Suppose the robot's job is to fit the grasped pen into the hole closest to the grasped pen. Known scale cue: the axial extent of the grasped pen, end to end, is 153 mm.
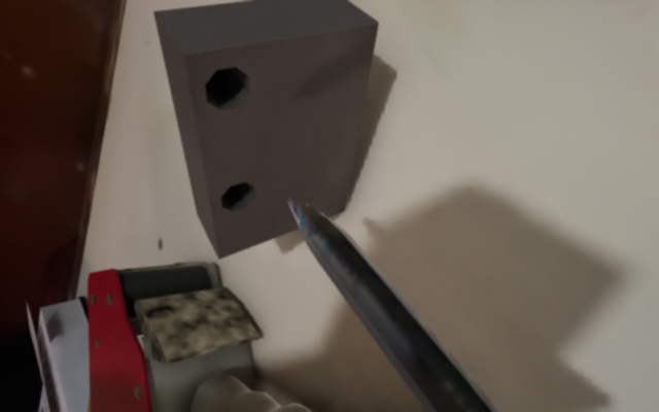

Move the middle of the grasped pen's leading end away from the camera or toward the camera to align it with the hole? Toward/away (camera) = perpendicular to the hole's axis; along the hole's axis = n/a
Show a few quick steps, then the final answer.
Leading end at (290, 198), hole at (228, 89)
Gap along the axis ≈ 31.6 mm
Pushed straight in, it lands at (235, 120)
Its miss has a component of 29.6 px away from the camera
Scale that way ≈ 3.33 px/mm
Offset = 29.6 / 3.33 = 8.9 mm
Final answer: toward
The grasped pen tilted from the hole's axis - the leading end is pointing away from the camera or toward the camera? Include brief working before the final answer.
If it were straight, the grasped pen would be seen about 52° from end-on
It's seen about 45° from end-on
Its back end leans 52 - 45 = 7° toward the camera, so its leading end points away from the camera
Final answer: away
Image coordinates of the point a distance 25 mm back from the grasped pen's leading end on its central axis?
(355, 273)
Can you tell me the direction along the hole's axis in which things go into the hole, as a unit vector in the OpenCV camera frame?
[-0.51, -0.66, 0.56]
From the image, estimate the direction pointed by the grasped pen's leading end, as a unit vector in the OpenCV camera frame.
[-0.53, -0.55, 0.65]
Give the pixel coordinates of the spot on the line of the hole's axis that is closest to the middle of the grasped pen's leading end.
(286, 167)
